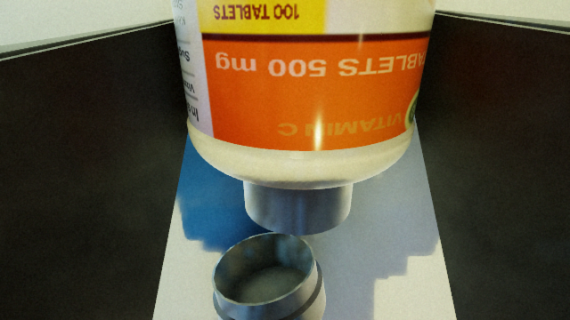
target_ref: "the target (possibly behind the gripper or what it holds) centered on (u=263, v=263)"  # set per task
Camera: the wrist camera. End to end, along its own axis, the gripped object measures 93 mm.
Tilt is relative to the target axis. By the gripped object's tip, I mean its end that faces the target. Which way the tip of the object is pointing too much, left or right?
It points too much to the left.
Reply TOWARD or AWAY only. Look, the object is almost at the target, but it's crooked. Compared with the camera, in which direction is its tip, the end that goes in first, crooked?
AWAY
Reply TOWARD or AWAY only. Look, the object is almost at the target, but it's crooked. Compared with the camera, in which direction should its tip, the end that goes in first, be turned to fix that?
TOWARD
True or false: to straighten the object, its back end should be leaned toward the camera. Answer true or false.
false
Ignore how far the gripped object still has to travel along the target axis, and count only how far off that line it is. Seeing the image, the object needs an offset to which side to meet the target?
The left
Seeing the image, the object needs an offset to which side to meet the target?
The left
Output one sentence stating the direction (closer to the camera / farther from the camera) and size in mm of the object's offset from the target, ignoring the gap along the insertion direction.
The object is 6 mm closer to the camera.
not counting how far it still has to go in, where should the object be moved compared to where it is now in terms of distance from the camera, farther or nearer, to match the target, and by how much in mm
farther, 6 mm
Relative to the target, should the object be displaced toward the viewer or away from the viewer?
Away from the viewer
